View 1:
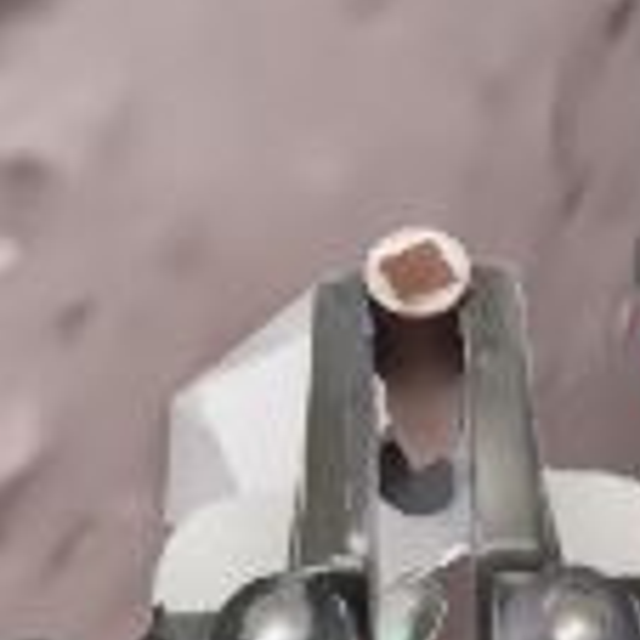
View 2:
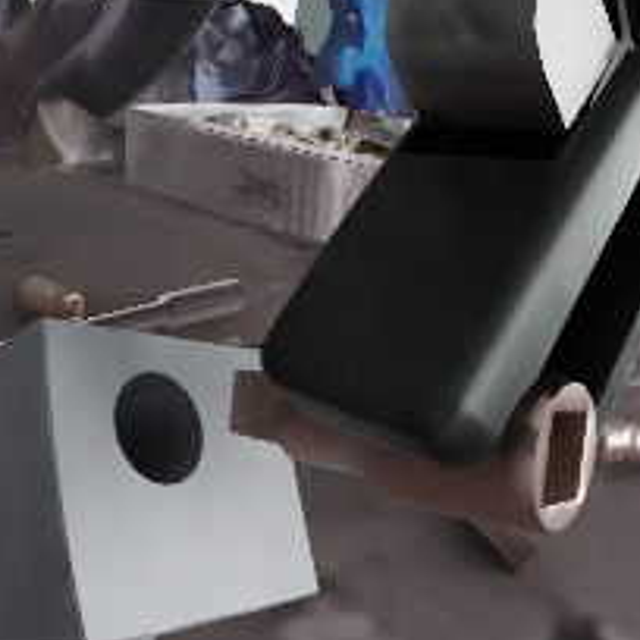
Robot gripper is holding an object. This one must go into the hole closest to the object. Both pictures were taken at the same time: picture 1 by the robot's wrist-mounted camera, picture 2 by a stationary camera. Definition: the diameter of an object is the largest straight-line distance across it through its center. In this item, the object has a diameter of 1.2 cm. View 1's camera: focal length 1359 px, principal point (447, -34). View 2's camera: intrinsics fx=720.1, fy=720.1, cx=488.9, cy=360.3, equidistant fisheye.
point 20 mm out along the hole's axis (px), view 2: (288, 380)
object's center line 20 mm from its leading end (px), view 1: (420, 346)
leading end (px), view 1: (425, 440)
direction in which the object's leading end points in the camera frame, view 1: [0.01, 0.76, 0.65]
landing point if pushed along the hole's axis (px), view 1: (416, 458)
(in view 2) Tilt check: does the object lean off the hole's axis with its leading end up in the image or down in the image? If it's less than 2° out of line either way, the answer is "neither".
up
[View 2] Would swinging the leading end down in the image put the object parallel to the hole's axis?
yes
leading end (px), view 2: (253, 401)
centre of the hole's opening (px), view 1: (420, 463)
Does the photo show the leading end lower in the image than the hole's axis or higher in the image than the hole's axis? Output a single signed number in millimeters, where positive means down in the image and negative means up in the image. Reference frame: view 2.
+0.8
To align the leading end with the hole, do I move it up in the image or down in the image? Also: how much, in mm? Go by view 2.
0.8 mm up
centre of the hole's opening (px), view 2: (160, 427)
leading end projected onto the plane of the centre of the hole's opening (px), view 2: (162, 434)
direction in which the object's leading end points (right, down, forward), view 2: [-0.86, -0.09, 0.50]
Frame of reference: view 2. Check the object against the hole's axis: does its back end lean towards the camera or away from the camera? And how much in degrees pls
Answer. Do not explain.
11° towards
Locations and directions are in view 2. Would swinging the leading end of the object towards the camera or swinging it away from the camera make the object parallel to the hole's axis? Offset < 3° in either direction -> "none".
towards
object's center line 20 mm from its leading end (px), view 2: (412, 431)
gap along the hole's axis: 14.9 mm
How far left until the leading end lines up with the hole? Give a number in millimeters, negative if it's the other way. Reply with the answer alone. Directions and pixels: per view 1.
-0.5
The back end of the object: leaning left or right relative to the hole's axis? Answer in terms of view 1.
left
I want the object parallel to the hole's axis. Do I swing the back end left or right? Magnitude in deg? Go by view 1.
6° right
